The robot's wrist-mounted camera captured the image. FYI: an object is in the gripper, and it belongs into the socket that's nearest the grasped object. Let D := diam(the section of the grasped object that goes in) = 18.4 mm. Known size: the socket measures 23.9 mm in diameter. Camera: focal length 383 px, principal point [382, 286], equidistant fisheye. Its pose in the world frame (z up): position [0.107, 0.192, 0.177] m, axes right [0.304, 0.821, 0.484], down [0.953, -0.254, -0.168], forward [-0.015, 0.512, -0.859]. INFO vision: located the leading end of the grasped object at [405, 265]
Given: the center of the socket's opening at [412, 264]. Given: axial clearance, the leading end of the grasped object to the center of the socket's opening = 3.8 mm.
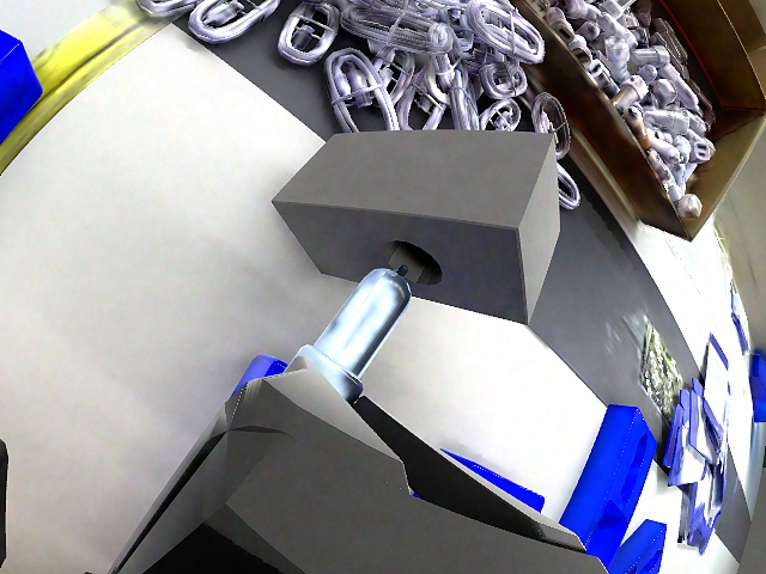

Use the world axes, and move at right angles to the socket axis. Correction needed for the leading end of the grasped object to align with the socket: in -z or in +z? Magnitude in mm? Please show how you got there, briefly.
Move right ≈ 2.0 mm, along [0.76, 0.55, 0.35]
Move away from the camera ≈ 3.2 mm, along [0.28, 0.21, -0.94]
z: 2.0 × 0.35 + 3.2 × -0.94 = -2.3 mm
=> -z, 2.3 mm

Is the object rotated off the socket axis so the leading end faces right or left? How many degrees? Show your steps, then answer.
Leading end at [405, 265]
30 mm back along its center line: [355, 334]
If it were straight, that would be at [362, 334]
The difference has a component of 5.8 px left
At about 3.06 px/mm, that's 5.8 / 3.06 = 1.9 mm
Its tail end leans asin(1.9 / 30) = 4° that way, so its leading end points right
=> Right, 4°

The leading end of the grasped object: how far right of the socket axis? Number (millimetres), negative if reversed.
-2.0

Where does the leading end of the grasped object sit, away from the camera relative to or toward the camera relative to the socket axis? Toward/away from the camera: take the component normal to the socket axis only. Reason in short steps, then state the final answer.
Leading end at [405, 265], socket at [412, 264]
Gap along the axis ≈ 3.8 mm
Pushed straight in, it lands at [410, 257]
Its miss has a component of 4.5 px toward the camera
Scale that way ≈ 1.4 px/mm
Offset = 4.5 / 1.4 = 3.2 mm
=> Toward

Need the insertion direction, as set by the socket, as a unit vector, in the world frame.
[-0.59, 0.81, 0.00]

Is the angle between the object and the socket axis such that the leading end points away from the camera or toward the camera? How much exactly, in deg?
Toward, 10°

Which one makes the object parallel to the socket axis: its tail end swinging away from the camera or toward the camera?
Toward

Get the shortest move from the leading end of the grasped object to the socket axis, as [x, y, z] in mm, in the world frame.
[2.4, 1.7, -2.3]
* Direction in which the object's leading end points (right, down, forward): [0.56, -0.78, 0.26]
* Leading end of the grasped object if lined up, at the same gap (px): [407, 271]
